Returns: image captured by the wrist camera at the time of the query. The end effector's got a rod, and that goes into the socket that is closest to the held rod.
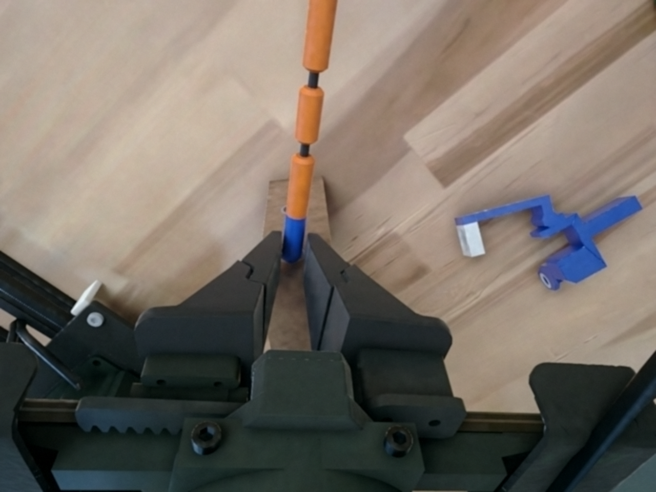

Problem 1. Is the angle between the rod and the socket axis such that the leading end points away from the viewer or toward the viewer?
Away

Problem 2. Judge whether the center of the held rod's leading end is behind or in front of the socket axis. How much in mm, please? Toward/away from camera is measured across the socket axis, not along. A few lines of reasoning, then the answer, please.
Leading end at [290, 261], socket at [292, 254]
Gap along the axis ≈ 1.2 mm
Pushed straight in, it lands at [291, 263]
Its miss has a component of 8.6 px toward the viewer
Scale that way ≈ 1.25 px/mm
Offset = 8.6 / 1.25 = 6.9 mm
=> In front, 6.9 mm

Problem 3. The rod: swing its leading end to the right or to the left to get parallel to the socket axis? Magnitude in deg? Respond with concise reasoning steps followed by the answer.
Leading end at [290, 261]
50 mm back along its center line: [304, 150]
If it were straight, that would be at [272, 142]
The difference has a component of 30.0 px to the right
At about 2.86 px/mm, that's 30.0 / 2.86 = 10.5 mm
Its back end leans asin(10.5 / 50) = 12° that way, so its leading end points to the left
=> Right, 12 deg
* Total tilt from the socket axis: 15 deg
